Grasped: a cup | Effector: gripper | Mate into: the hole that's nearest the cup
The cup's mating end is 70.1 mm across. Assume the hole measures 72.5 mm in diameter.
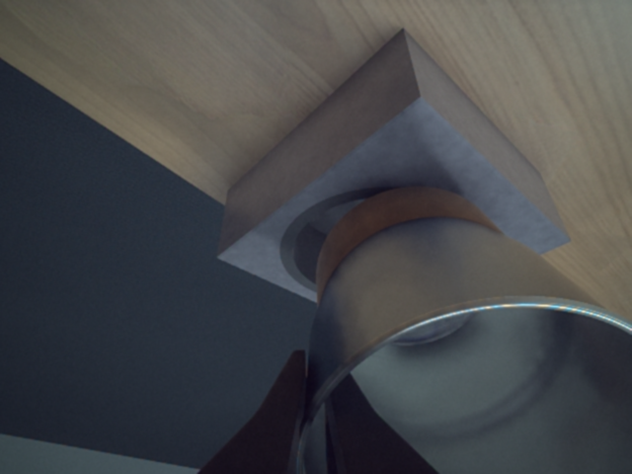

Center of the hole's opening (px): (375, 253)
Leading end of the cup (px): (408, 275)
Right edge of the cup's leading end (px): (502, 259)
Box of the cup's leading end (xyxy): [316, 185, 502, 350]
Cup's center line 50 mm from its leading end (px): (445, 363)
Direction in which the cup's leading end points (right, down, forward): [0.00, -0.39, 0.92]
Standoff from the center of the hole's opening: 23 mm
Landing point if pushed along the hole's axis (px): (401, 227)
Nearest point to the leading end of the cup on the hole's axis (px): (380, 300)
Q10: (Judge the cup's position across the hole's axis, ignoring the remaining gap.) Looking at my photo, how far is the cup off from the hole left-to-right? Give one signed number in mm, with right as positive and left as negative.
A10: +12 mm
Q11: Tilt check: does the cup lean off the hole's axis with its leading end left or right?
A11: Left
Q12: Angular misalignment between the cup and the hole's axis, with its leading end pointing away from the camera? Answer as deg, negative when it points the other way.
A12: 28
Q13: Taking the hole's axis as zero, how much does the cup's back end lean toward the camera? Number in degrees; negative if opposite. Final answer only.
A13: 28
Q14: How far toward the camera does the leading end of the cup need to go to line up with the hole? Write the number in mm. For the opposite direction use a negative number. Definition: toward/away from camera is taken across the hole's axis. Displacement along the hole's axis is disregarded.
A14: -16
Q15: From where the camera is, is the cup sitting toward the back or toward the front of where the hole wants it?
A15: front
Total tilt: 29°
